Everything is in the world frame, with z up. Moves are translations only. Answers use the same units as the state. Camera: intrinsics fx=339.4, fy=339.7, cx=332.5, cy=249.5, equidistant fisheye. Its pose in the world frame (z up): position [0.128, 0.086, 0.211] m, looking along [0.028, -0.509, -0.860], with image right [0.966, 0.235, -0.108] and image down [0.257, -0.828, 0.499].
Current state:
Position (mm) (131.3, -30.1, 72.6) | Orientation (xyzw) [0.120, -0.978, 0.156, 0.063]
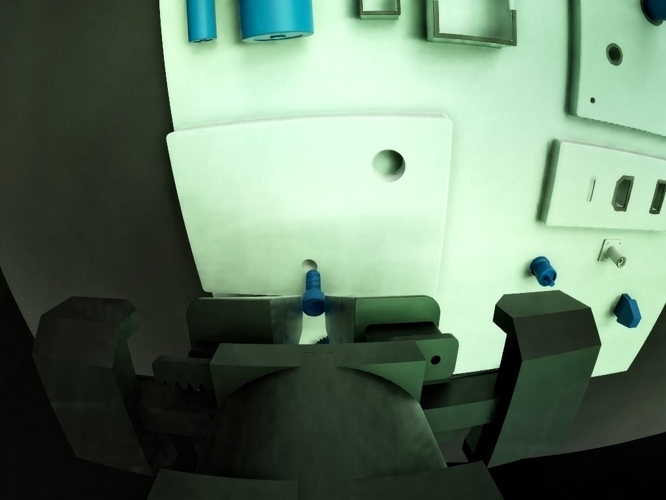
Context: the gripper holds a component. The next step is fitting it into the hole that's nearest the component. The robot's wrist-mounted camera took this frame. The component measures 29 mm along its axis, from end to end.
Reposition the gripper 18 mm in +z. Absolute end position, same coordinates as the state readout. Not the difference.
(131.3, -30.1, 90.6)
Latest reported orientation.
[0.120, -0.978, 0.156, 0.063]
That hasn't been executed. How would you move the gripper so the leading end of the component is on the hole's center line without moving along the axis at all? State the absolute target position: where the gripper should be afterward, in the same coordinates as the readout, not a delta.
(127.8, -26.3, 72.6)
